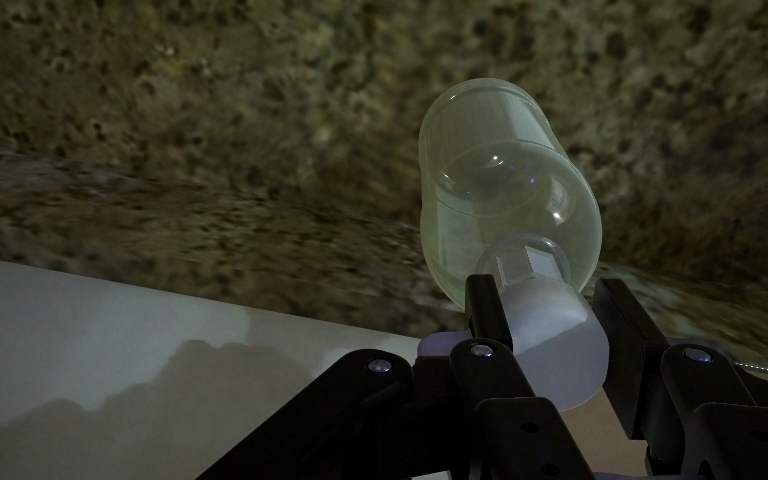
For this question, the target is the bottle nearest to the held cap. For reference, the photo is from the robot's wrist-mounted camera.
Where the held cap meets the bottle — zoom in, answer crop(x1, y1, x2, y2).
crop(470, 220, 680, 430)
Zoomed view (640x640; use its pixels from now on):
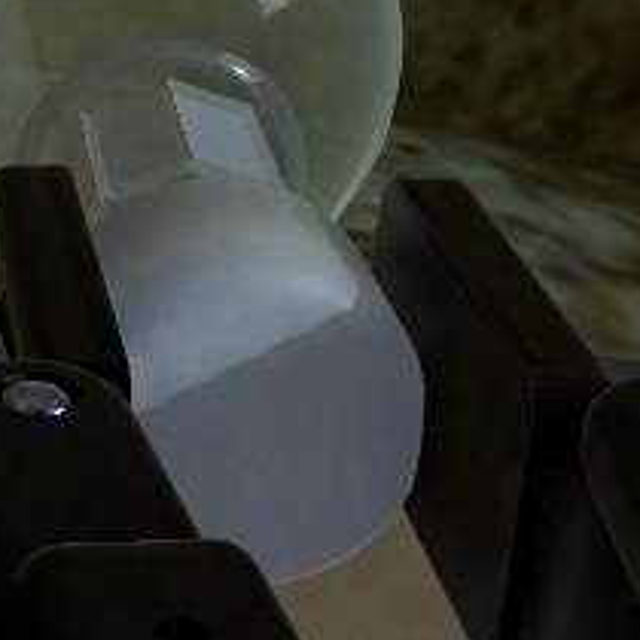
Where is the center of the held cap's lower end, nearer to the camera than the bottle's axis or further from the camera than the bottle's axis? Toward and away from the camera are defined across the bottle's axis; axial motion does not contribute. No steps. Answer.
nearer
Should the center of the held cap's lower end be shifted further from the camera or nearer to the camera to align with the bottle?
further
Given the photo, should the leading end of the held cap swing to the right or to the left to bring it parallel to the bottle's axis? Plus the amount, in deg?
2° right
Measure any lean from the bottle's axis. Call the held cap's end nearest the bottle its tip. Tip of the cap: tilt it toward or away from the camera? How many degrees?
Toward, 9°
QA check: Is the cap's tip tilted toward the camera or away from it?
The tip is tilted 9° away from the camera.
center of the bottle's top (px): (187, 268)
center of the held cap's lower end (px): (209, 332)
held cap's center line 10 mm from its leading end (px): (230, 384)
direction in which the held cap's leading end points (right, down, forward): [0.05, -0.28, 0.96]
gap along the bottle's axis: 13 mm
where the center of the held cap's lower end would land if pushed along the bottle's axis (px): (186, 253)
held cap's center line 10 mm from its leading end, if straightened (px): (230, 402)
